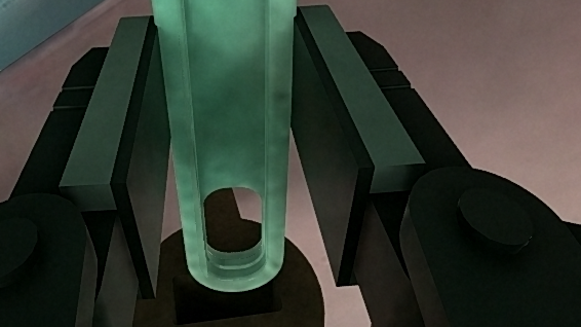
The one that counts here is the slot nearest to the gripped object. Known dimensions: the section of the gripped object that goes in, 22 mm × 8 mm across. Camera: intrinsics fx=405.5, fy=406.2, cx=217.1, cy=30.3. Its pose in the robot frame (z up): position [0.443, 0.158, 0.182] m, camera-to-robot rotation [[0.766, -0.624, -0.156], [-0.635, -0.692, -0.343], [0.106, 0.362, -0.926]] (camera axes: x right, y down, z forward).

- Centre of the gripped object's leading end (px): (235, 278)
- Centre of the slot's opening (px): (225, 292)
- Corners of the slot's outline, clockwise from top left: (171, 276), (271, 263), (284, 310), (171, 326)
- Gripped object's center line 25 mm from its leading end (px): (232, 196)
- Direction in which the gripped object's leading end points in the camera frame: [0.05, 0.92, 0.39]
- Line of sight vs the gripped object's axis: 36 degrees
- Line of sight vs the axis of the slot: 36 degrees
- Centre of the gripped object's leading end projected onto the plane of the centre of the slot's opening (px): (236, 301)
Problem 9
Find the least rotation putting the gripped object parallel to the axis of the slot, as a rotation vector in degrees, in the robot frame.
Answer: [-1, 1, 0]
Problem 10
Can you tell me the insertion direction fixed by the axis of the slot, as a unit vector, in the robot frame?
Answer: [-0.61, -0.79, 0.00]
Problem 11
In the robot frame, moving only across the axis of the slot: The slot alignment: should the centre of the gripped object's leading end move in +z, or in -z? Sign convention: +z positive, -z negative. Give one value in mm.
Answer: -2
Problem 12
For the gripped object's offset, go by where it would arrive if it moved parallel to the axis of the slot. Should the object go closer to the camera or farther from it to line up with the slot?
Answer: Farther
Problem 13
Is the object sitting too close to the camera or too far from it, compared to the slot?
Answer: Too close
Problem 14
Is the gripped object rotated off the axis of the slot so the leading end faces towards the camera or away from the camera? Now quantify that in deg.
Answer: 1 degree away
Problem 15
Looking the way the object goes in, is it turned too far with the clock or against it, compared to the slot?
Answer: With it
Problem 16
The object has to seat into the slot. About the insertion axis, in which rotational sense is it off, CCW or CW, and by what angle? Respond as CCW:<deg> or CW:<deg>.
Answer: CW:4
